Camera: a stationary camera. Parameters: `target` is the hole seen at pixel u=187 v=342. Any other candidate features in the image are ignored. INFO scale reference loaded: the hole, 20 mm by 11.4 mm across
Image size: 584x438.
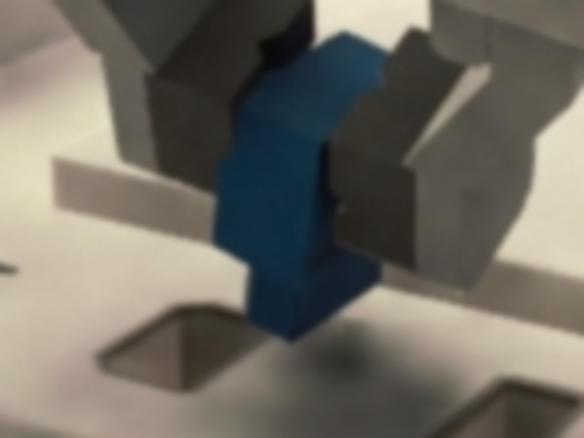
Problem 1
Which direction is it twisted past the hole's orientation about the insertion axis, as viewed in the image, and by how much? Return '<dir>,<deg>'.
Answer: clockwise,6.9
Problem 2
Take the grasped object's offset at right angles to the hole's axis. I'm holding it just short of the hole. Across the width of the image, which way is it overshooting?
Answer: To the right.
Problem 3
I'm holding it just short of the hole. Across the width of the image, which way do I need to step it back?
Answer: To the left.
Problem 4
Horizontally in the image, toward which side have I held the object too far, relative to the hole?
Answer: The right.
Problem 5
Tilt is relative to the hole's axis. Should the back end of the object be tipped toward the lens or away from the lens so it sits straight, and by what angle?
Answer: Away from the lens, 10.5°
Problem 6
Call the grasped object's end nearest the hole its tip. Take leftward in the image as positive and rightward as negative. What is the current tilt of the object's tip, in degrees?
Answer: 4.1°
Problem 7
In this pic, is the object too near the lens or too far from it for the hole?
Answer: Too far
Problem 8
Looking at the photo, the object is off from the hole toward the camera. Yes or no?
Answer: No
